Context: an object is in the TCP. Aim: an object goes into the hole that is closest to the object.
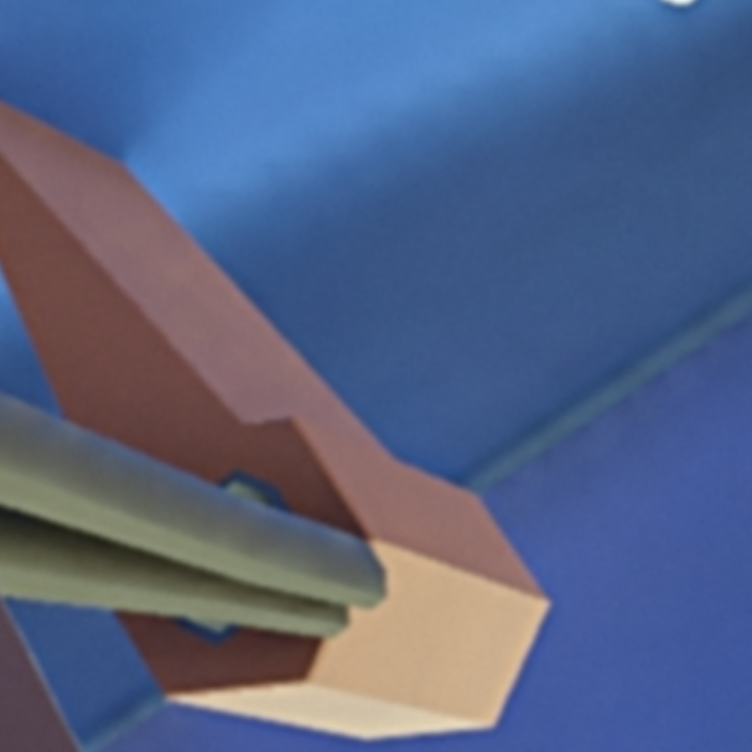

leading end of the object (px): (339, 585)
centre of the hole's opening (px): (227, 556)
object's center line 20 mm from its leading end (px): (202, 551)
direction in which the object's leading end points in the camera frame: [0.42, 0.12, 0.90]
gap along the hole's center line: 1.6 mm
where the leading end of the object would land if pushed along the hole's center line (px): (349, 588)
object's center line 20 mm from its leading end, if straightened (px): (201, 542)

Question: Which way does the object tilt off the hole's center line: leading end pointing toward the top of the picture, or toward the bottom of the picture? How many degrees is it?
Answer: 1.4 deg up

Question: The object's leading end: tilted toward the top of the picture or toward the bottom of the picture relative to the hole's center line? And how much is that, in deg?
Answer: 1.4 deg up

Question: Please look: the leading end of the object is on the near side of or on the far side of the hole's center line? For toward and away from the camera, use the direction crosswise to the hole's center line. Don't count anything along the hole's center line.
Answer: near side

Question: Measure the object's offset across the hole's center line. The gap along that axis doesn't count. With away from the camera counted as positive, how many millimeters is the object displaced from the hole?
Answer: -8.2 mm
